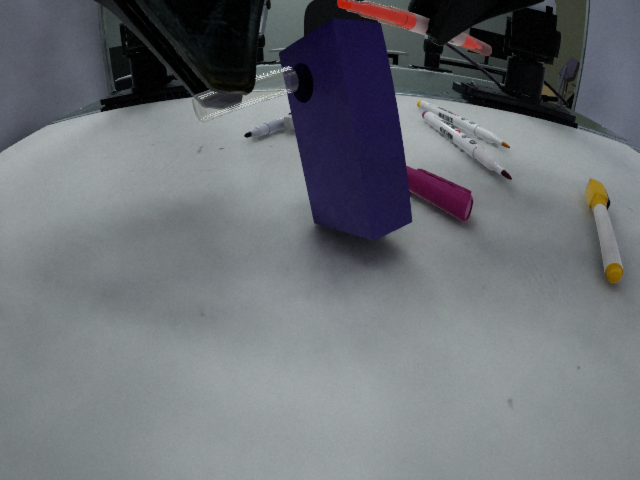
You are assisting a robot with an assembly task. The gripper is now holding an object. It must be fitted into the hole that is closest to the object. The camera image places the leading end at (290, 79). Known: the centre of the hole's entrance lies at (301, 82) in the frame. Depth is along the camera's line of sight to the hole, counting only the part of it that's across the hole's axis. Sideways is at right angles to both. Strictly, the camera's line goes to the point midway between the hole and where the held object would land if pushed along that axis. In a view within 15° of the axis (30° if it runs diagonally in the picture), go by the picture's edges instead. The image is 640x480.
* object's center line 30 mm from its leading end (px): (212, 104)
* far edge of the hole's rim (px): (291, 83)
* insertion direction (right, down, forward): [0.81, -0.35, 0.47]
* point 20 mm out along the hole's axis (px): (247, 90)
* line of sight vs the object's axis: 57 deg
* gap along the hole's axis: 1.9 mm
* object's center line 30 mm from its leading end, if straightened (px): (207, 92)
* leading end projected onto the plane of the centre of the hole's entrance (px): (294, 78)
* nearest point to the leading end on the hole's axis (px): (296, 83)
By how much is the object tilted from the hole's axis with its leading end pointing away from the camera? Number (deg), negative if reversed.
3
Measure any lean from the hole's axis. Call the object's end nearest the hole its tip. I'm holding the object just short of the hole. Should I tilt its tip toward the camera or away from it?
Toward the camera.
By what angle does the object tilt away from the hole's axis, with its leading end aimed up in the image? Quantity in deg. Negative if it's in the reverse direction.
8
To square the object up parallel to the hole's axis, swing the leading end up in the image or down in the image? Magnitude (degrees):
down, 8 deg
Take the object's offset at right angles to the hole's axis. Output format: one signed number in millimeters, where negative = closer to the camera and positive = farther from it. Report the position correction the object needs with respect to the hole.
-4.1
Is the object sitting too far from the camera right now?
Yes
